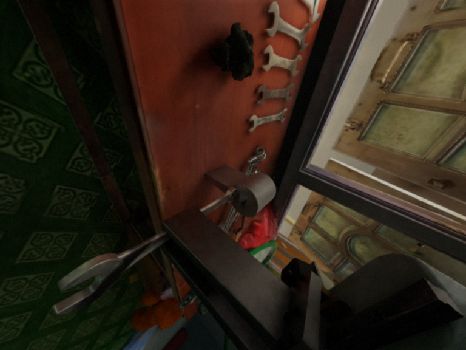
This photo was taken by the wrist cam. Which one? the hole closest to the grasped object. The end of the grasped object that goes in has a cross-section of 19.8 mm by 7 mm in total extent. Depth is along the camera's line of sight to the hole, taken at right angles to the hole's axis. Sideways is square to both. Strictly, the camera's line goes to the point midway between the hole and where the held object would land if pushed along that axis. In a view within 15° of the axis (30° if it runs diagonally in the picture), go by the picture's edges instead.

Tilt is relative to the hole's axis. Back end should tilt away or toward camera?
away

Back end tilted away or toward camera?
toward

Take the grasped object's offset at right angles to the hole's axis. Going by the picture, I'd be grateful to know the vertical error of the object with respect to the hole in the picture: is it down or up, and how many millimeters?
Up, 14.2 mm
